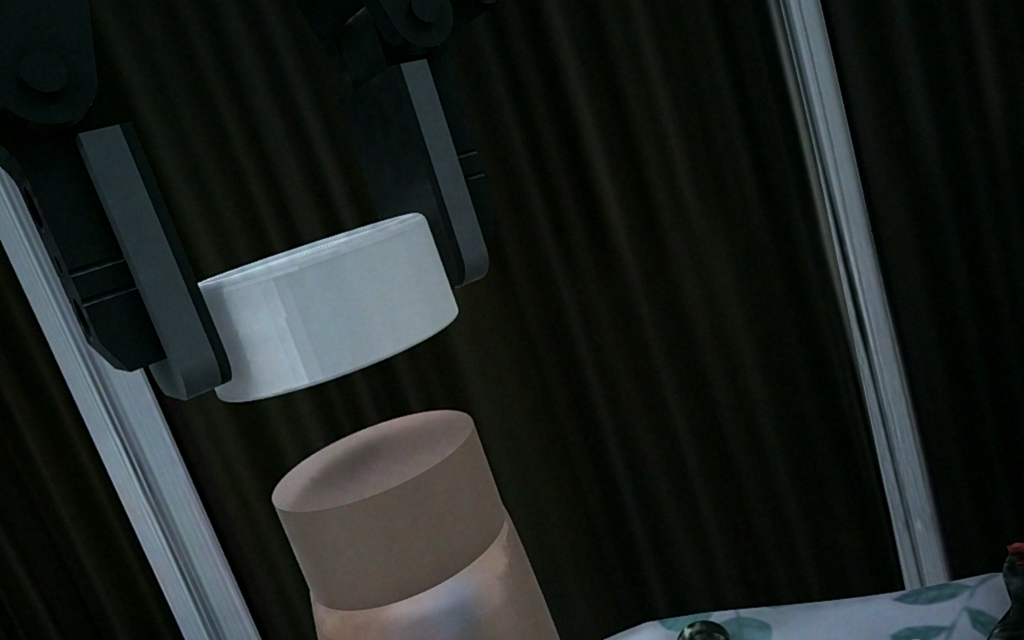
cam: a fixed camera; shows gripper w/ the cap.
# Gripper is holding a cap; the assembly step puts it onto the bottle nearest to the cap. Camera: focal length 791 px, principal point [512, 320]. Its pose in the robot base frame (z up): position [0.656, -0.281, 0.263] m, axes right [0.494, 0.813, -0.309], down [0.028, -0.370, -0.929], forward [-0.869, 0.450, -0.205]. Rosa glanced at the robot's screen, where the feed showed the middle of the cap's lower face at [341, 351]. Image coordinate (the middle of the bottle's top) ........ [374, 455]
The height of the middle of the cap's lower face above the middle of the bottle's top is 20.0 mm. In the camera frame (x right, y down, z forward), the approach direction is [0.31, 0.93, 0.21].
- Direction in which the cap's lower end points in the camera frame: [0.30, 0.93, 0.20]
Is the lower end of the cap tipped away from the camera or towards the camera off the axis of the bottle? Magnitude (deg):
0 degrees
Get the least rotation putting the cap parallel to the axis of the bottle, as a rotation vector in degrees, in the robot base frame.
[1, 0, 0]
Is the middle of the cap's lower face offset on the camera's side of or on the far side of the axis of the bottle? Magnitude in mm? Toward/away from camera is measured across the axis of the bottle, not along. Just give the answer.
Camera's side, 2.9 mm
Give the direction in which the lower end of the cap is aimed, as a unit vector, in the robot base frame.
[0.00, -0.01, -1.00]
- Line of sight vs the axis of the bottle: 72 degrees
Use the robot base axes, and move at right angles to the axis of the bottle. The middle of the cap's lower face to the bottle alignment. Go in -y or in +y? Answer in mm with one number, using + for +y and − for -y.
-0.5
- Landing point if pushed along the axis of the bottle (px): [382, 457]
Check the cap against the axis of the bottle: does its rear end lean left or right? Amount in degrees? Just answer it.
Right, 1 degree
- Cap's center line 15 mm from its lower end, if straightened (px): [309, 266]
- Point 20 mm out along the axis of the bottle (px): [333, 350]
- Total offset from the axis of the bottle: 3.2 mm
